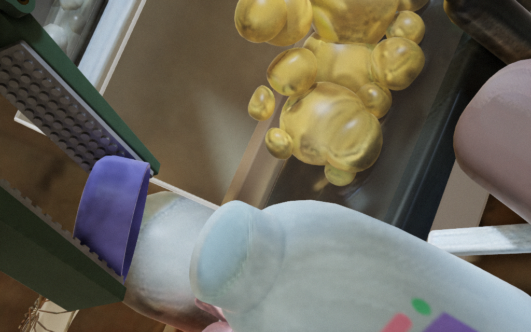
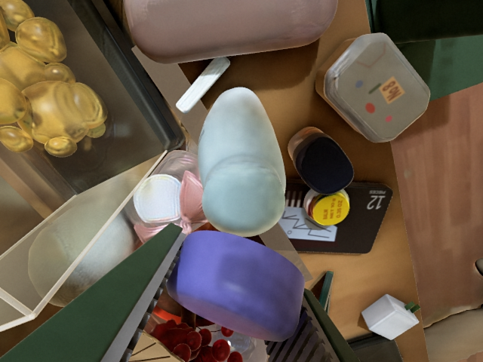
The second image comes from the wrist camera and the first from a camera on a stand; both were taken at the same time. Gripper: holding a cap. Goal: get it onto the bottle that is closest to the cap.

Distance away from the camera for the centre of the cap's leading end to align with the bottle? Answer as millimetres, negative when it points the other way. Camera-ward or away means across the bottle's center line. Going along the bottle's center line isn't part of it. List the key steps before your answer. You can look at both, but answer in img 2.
Img 2: leading end at (241, 264), bottle at (243, 204)
Img 1: leading end at (136, 224), bottle at (220, 250)
Let g be the gap along the axis, d the offset away from img 2's camera, and s the offset to the right in img 2
s ≈ -1.0 mm
In img 2 it looks 20.3 mm out along the axis: 0.54 g + 0.84 d + 0.01 s = 20.3
In img 1 it looks 29.2 mm out along the axis: 0.86 g + 0.25 d - 0.45 s = 29.2
Solving: g = 32.5 mm, d = 3.3 mm
=> -3.3

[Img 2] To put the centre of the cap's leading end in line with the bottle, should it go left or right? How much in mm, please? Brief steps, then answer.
Leading end at (241, 264), bottle at (243, 204)
Gap along the axis ≈ 32.6 mm
Pushed straight on, it lands at (241, 210)
Its miss has a component of 2.2 px left
Scale that way ≈ 2.19 px/mm
Offset = 2.2 / 2.19 = 1.0 mm
=> right, 1.0 mm

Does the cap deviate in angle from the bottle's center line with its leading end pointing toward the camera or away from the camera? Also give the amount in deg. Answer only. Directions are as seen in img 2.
toward, 24°

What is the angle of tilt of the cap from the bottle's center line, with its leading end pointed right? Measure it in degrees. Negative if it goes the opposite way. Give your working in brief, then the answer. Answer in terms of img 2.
Leading end at (241, 264)
10 mm back along its center line: (231, 294)
If it were straight, that would be at (242, 289)
The difference has a component of 10.9 px left
At about 3.25 px/mm, that's 10.9 / 3.25 = 3.4 mm
Its back end leans asin(3.4 / 10) = 20° that way, so its leading end points right
=> 20
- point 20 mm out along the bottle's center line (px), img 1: (173, 231)
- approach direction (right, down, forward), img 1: [0.76, 0.38, 0.53]
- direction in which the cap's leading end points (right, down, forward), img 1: [0.97, 0.21, 0.08]
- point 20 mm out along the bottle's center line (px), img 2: (244, 232)
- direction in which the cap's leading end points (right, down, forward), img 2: [0.33, -0.73, 0.60]
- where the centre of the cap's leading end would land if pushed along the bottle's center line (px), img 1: (214, 255)
